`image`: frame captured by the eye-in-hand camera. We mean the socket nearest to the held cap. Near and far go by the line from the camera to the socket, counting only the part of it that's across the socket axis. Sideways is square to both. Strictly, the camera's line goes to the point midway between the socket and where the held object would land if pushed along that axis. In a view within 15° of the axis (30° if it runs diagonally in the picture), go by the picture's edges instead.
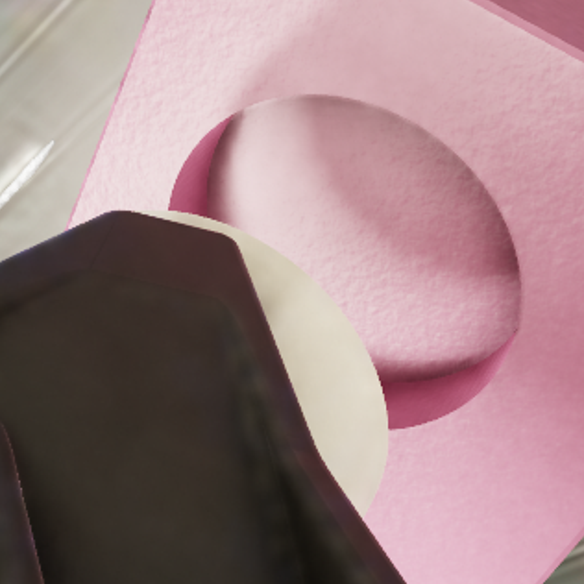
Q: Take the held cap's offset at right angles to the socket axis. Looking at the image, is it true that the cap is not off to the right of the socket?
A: Yes

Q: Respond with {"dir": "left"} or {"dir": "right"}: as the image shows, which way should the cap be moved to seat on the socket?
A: {"dir": "right"}

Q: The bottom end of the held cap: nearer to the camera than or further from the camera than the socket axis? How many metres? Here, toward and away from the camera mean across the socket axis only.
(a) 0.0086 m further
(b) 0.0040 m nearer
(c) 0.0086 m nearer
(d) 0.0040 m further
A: d

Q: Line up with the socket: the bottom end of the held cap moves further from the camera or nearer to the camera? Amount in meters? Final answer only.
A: Nearer, 0.0040 m

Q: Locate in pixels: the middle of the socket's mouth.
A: (331, 270)

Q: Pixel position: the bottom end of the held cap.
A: (193, 391)

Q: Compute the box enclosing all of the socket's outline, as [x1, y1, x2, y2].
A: [167, 94, 521, 430]

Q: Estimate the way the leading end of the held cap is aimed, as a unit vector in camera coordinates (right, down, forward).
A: [0.46, -0.41, 0.79]

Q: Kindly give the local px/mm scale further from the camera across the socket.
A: 7.2

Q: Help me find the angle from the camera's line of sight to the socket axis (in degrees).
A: 33.9°

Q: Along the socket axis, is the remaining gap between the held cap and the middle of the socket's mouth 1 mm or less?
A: No

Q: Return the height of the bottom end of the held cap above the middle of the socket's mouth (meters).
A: 0.0268 m

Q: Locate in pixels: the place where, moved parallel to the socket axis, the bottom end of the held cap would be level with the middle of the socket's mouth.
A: (292, 275)
